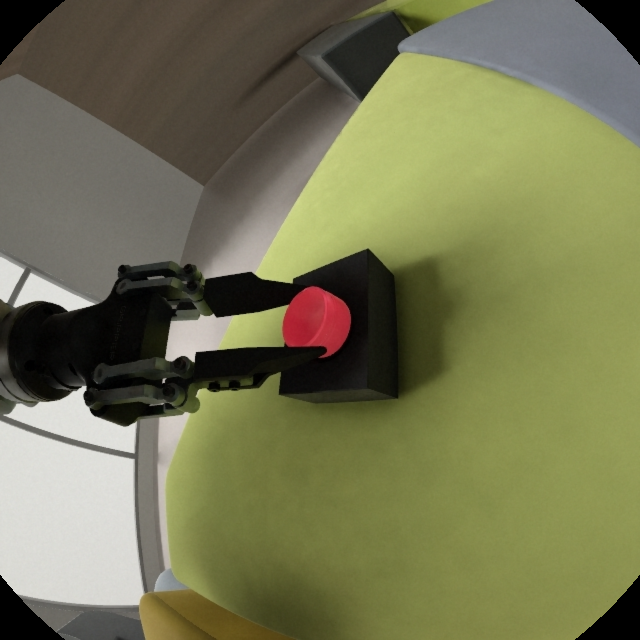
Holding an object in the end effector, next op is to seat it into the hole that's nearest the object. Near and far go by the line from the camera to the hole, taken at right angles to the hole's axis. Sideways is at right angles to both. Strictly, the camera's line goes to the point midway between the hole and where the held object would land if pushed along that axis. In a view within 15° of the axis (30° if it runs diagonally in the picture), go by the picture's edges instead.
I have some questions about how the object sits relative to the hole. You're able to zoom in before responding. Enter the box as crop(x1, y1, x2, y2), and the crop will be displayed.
crop(230, 260, 370, 400)
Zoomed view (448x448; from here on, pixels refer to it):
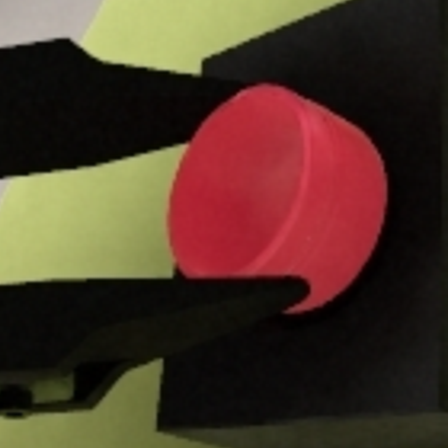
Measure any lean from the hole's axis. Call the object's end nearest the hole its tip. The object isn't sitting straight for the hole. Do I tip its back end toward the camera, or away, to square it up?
Toward
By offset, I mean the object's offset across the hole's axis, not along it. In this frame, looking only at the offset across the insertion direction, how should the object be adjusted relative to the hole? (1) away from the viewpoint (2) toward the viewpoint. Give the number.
1
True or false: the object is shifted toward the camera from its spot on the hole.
True
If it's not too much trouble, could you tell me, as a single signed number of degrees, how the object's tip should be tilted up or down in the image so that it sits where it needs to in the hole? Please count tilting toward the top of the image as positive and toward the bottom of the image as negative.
-4°
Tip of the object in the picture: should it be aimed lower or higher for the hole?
lower
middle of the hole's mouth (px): [306, 224]
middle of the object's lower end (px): [316, 219]
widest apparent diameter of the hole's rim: 215 px
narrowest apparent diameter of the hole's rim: 154 px
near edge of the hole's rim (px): [379, 265]
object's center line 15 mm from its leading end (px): [248, 189]
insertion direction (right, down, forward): [0.63, 0.36, 0.69]
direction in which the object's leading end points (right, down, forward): [0.70, 0.32, 0.64]
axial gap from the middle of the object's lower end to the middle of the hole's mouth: 1.4 mm
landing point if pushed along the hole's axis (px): [321, 222]
